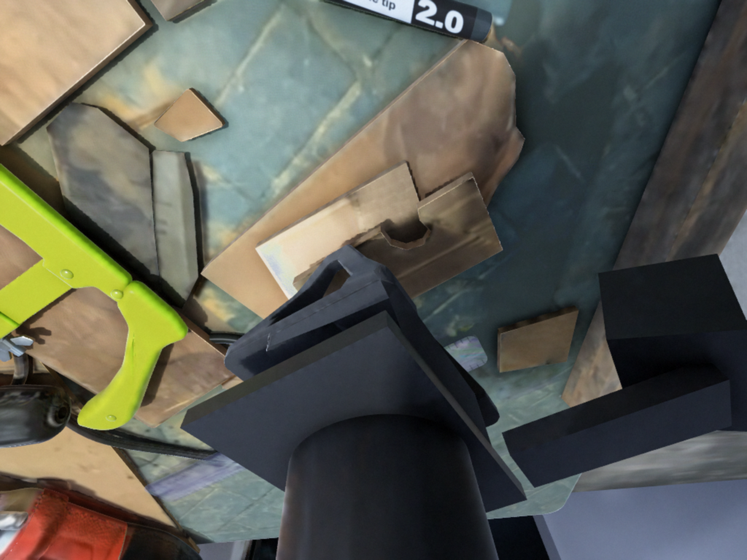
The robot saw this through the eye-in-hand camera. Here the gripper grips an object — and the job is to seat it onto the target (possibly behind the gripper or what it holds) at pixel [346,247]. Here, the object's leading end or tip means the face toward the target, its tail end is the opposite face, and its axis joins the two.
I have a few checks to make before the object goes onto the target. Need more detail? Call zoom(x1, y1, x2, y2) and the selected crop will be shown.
zoom(170, 0, 620, 450)
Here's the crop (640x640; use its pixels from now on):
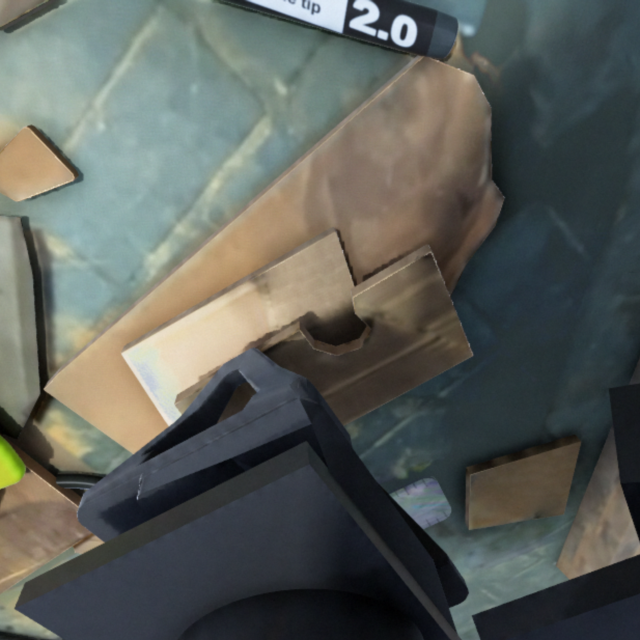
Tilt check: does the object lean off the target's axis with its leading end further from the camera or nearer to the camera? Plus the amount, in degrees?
0°
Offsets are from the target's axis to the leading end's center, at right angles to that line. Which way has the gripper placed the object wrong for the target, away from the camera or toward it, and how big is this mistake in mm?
Away from the camera, 2.7 mm.
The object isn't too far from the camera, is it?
Yes, it is.
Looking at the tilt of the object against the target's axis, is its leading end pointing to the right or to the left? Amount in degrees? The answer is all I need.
1° left
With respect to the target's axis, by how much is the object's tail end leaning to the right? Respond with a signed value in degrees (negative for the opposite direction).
1
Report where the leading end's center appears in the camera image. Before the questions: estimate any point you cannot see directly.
(319, 372)
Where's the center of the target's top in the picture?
(250, 352)
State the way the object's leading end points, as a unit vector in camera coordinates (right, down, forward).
[-0.09, -0.55, 0.83]
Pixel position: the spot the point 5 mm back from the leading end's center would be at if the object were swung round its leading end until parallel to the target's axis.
(321, 379)
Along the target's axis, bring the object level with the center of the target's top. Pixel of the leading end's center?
(315, 350)
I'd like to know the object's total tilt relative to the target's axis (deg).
1
